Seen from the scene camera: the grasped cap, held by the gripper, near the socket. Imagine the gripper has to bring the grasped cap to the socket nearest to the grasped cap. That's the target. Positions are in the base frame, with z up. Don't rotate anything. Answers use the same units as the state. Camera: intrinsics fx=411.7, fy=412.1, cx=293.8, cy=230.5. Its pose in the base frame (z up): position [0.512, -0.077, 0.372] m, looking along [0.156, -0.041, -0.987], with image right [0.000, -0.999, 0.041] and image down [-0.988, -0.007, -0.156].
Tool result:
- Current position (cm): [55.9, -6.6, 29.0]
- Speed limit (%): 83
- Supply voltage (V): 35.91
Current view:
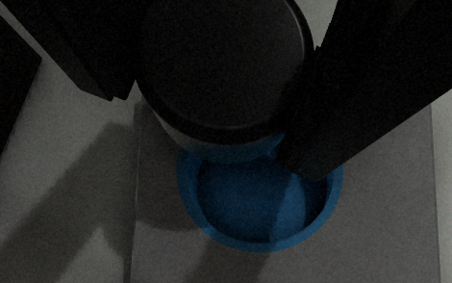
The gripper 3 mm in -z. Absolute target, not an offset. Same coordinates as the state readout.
[55.9, -6.6, 28.7]
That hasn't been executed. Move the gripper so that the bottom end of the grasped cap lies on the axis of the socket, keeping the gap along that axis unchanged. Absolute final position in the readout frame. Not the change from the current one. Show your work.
Now at [55.9, -6.6, 29.0]
Move by [-1.7, -0.8, 0.0]
x: 55.9 - 1.7 = 54.2
y: -6.6 - 0.8 = -7.4
z: 29.0 + 0.0 = 29.0
=> [54.2, -7.4, 29.0]
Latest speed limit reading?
83%
